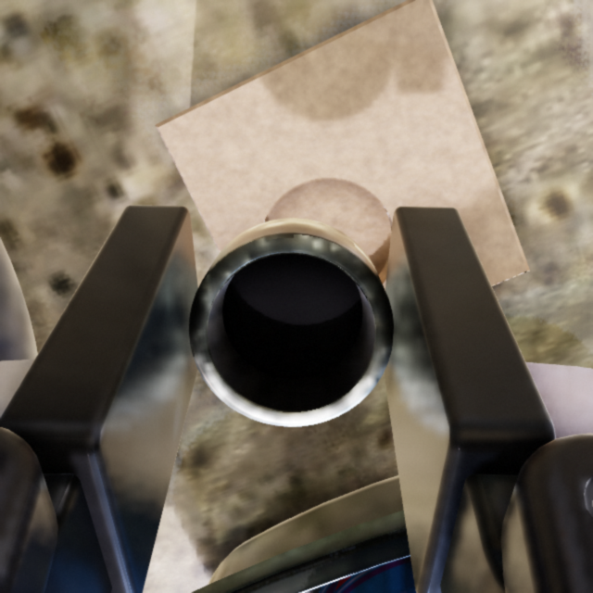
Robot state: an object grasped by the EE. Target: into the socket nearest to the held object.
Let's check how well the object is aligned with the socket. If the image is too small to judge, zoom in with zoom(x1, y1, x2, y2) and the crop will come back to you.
zoom(90, 100, 460, 470)
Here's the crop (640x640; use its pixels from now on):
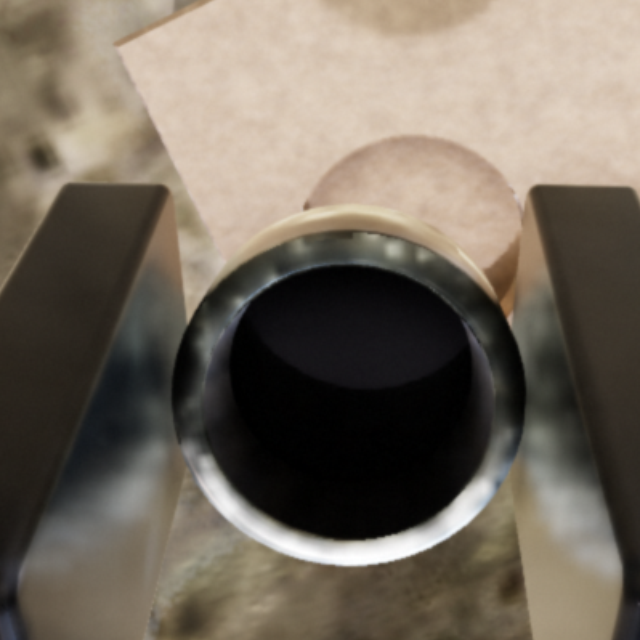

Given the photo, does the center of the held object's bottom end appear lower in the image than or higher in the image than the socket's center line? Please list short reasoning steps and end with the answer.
Leading end at (351, 358), socket at (411, 254)
Gap along the axis ≈ 31.6 mm
Pushed straight in, it lands at (359, 264)
Its miss has a component of 11.0 px down in the image
Scale that way ≈ 9.36 px/mm
Offset = 11.0 / 9.36 = 1.2 mm
Answer: lower

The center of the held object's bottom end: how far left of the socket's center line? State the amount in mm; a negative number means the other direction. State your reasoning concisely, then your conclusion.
Leading end at (351, 358), socket at (411, 254)
Gap along the axis ≈ 31.6 mm
Pushed straight in, it lands at (359, 264)
Its miss has a component of 51.8 px left
Scale that way ≈ 9.57 px/mm
Offset = 51.8 / 9.57 = 5.4 mm
Answer: +5.4

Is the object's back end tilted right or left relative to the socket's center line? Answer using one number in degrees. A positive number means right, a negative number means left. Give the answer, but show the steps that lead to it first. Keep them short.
Leading end at (351, 358)
10 mm back along its center line: (348, 403)
If it were straight, that would be at (347, 404)
The difference has a component of 1.1 px right
At about 14.84 px/mm, that's 1.1 / 14.84 = 0.1 mm
Its back end leans asin(0.1 / 10) = 1° that way, so its leading end points left
Answer: +1
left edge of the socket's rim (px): (293, 253)
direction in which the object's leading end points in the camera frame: [0.01, -0.29, 0.96]
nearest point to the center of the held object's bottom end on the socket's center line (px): (422, 344)
